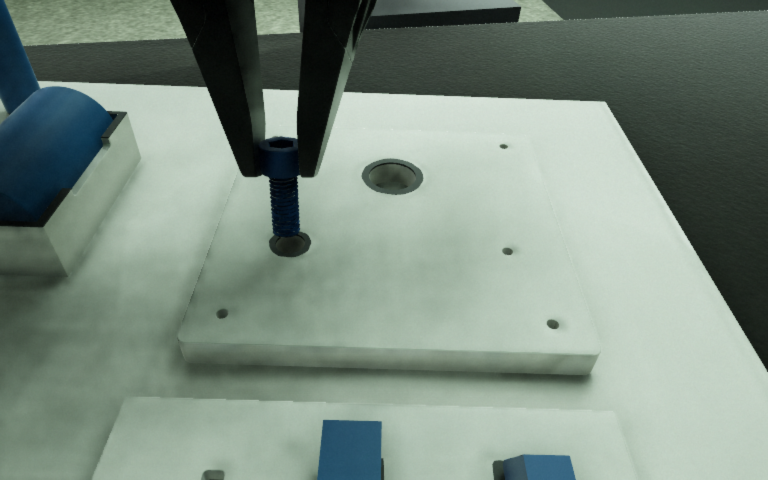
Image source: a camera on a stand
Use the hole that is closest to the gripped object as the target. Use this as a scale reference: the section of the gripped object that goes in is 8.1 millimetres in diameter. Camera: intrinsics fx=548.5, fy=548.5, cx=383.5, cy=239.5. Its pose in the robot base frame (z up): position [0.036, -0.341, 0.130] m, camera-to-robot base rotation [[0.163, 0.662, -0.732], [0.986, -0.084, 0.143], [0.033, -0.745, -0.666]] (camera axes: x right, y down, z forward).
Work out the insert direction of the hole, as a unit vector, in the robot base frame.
[0.00, 0.00, -1.00]

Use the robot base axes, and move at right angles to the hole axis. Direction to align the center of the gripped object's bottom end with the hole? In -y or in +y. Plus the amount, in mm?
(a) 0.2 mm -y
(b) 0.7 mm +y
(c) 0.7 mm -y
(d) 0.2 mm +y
b

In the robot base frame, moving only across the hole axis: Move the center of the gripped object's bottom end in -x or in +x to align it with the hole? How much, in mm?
-x, 0.6 mm

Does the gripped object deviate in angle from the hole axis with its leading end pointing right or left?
Left

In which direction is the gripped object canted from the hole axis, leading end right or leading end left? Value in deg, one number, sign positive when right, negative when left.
-3

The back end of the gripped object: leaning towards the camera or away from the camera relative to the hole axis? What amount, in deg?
Away, 12°

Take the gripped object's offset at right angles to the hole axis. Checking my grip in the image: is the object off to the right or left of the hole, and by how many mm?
Left, 0.7 mm

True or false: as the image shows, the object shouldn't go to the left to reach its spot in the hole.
True

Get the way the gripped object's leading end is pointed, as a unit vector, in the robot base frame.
[0.20, -0.04, -0.98]

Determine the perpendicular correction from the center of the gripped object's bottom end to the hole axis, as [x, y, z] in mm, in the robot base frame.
[-0.6, 0.7, 0.0]

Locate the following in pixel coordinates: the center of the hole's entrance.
(290, 243)

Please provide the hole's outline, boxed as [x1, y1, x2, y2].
[275, 233, 304, 253]

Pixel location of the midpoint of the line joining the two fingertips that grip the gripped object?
(285, 176)

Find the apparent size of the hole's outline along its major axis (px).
30 px

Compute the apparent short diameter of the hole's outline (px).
19 px

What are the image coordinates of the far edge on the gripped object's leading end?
(285, 225)

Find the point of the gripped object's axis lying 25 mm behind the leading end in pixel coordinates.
(281, 154)

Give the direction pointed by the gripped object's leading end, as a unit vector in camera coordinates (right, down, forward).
[-0.04, 0.87, 0.50]

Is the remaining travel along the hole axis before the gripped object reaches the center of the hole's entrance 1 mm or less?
No

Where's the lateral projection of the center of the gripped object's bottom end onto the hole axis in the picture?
(288, 230)

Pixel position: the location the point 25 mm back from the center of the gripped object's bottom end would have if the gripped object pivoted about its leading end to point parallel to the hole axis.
(278, 162)

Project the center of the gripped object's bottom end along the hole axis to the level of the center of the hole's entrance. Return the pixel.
(287, 244)

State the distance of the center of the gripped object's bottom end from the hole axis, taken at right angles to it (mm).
1.0 mm
